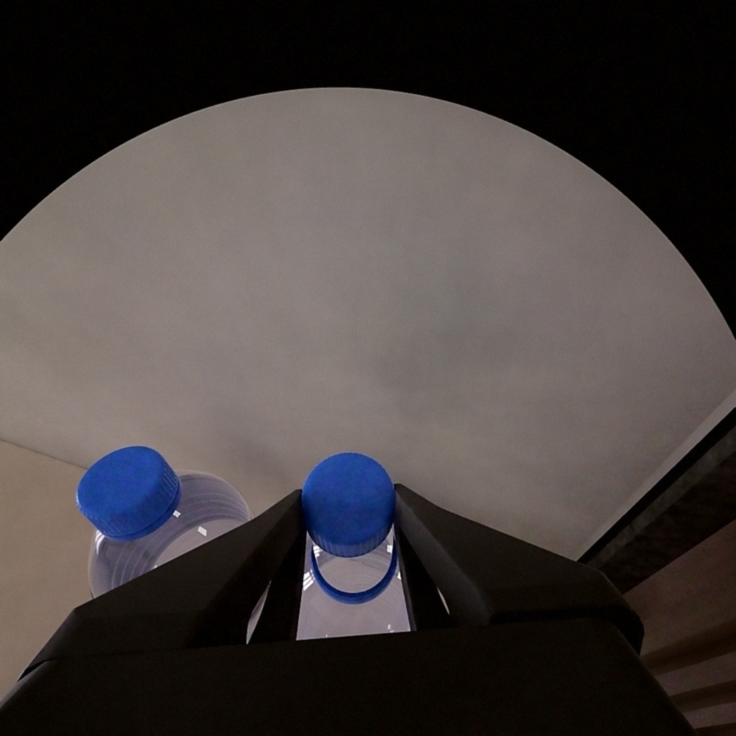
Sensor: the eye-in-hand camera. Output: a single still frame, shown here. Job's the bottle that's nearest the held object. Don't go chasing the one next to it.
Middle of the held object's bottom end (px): (349, 508)
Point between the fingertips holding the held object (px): (349, 503)
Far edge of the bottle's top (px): (350, 499)
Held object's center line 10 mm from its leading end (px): (348, 497)
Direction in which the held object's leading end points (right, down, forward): [-0.01, 0.63, 0.77]
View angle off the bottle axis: 22°
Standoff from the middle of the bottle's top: 4 mm
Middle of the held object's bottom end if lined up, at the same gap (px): (352, 531)
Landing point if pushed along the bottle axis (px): (349, 514)
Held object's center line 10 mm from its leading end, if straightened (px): (348, 493)
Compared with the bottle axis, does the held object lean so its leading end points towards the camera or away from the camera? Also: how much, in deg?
7° away
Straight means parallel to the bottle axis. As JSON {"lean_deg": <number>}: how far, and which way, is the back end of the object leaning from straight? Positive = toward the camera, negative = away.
{"lean_deg": 7}
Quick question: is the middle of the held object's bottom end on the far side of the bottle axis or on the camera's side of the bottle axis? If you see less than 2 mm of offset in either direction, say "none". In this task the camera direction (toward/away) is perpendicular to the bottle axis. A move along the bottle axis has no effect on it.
Far side
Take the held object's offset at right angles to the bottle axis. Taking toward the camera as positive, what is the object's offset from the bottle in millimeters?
-8 mm
